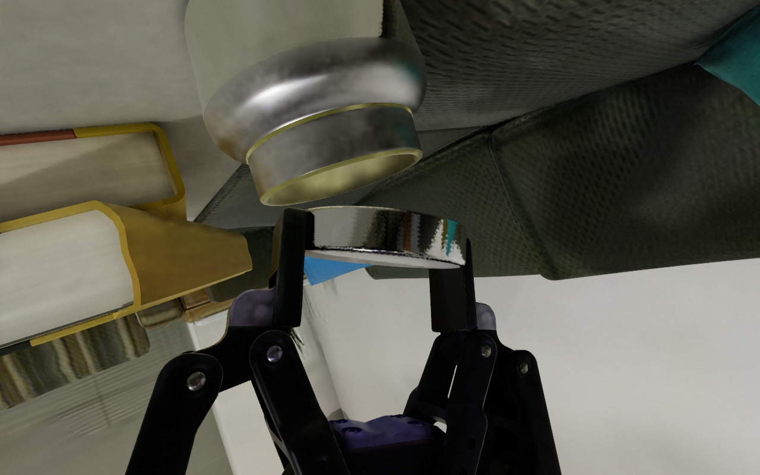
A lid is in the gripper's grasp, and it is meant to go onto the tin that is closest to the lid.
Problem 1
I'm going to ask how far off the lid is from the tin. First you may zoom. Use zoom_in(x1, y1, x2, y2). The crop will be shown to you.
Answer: zoom_in(250, 100, 600, 450)
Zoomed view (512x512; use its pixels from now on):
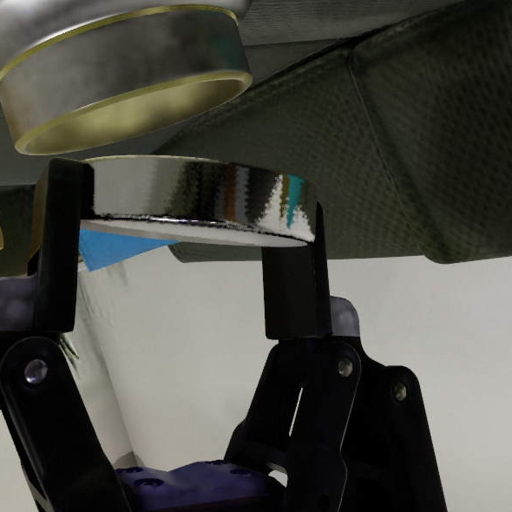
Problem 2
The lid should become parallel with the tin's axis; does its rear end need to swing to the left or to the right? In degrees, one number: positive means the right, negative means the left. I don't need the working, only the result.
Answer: 22
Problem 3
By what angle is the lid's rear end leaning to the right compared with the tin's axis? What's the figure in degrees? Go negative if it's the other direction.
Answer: -22
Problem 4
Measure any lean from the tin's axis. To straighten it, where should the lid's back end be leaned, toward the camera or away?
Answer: It should be leaned away from the camera.
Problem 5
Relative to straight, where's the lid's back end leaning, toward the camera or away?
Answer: It's leaning toward the camera.
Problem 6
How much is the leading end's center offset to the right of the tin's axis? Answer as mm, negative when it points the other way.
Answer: 8.7
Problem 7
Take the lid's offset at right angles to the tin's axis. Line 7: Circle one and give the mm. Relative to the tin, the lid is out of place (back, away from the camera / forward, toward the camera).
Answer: Back, away from the camera, 4.0 mm
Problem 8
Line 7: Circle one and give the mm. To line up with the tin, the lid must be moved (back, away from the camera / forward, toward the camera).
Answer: Forward, toward the camera, 4.0 mm
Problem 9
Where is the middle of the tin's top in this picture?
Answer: [137, 120]
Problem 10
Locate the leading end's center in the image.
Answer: [192, 183]
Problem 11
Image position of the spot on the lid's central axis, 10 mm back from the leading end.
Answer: [189, 221]
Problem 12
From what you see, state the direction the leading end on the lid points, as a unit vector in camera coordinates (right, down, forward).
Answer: [0.08, -0.99, 0.13]
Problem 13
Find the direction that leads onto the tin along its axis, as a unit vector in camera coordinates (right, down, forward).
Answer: [-0.29, -0.96, -0.03]
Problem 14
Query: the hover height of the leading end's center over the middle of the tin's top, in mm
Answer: 19.4 mm
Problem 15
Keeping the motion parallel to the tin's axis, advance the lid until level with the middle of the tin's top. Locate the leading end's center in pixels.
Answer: [170, 113]
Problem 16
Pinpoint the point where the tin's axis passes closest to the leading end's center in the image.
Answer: [160, 193]
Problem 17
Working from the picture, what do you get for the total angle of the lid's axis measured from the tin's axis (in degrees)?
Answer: 24°
